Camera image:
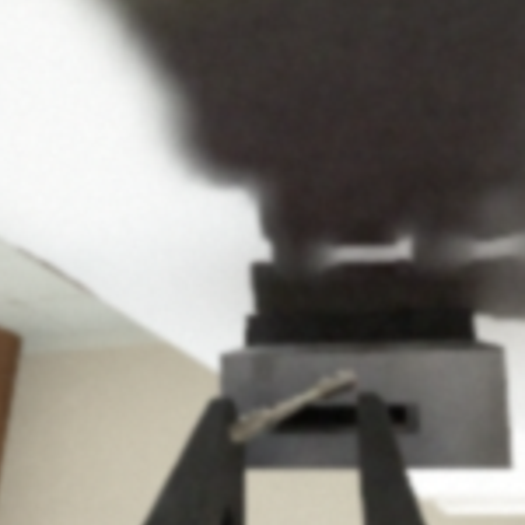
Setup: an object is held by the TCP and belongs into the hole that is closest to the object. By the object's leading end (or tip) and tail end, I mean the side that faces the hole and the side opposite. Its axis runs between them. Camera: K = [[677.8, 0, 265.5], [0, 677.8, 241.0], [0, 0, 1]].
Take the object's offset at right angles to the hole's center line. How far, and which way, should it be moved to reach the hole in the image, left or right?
7.0 mm right
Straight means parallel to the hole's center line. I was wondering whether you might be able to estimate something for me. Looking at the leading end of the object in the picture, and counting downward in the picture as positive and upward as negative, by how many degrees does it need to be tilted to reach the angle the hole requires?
-6°
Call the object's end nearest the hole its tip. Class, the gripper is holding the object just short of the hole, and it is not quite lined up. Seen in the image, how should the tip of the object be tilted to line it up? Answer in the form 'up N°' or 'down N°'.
up 6°
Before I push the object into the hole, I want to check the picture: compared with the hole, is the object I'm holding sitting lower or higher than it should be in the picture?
higher
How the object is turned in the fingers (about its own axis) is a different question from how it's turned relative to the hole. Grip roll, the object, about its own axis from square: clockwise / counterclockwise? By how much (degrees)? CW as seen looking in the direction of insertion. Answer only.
counterclockwise, 23°
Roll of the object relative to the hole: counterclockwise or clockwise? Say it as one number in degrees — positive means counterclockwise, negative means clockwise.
23
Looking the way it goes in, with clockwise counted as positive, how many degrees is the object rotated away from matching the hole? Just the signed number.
-23
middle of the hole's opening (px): x=342, y=419
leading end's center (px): x=297, y=403
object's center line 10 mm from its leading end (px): x=291, y=404
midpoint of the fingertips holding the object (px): x=298, y=413
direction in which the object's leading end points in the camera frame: [0.14, 0.21, 0.97]
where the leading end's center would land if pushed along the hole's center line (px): x=299, y=400
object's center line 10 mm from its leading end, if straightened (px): x=291, y=412
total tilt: 6°
